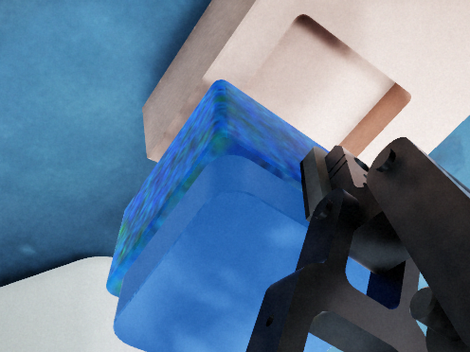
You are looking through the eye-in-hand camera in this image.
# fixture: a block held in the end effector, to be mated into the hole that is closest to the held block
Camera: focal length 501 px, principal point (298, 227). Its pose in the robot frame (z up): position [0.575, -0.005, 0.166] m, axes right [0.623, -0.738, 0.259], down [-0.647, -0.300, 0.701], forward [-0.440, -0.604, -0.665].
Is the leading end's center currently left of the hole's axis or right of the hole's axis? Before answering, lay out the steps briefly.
Leading end at (243, 193), hole at (309, 120)
Gap along the axis ≈ 28.5 mm
Pushed straight in, it lands at (230, 148)
Its miss has a component of 84.0 px left
Scale that way ≈ 2.43 px/mm
Offset = 84.0 / 2.43 = 34.6 mm
Final answer: Left
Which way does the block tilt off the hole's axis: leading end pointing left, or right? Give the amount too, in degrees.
Right, 4°
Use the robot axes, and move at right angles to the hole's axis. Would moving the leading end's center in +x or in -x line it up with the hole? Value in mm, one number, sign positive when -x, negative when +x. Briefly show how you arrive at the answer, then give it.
Move right ≈ 34.6 mm, along [0.82, -0.57, 0.00]
Move away from the camera ≈ 1.4 mm, along [-0.57, -0.82, 0.00]
x: 34.6 × 0.82 + 1.4 × -0.57 = 27.6 mm
Final answer: -27.6
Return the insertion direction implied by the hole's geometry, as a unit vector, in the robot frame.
[0.00, 0.00, -1.00]
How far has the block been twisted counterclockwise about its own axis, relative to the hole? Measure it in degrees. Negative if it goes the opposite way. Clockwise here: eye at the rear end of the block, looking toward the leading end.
-1
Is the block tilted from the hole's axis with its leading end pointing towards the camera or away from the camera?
Away
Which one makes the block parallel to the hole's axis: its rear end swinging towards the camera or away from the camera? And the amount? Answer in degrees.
Away, 12°
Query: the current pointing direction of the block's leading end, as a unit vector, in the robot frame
[-0.07, -0.21, -0.98]
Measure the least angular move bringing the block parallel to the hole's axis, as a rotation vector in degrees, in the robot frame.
[12, -4, 0]
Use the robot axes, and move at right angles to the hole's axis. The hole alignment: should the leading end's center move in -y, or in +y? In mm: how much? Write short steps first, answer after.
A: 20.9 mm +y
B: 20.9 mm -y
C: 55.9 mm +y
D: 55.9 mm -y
Move right ≈ 34.6 mm, along [0.82, -0.57, 0.00]
Move away from the camera ≈ 1.4 mm, along [-0.57, -0.82, 0.00]
y: 34.6 × -0.57 + 1.4 × -0.82 = -20.9 mm
Final answer: B
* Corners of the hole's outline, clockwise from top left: (301, 10), (414, 96), (316, 200), (199, 146)
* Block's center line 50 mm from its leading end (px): (252, 282)
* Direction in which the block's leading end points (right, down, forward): [-0.14, -0.58, 0.80]
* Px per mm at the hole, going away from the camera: 2.0
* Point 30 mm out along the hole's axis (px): (331, 165)
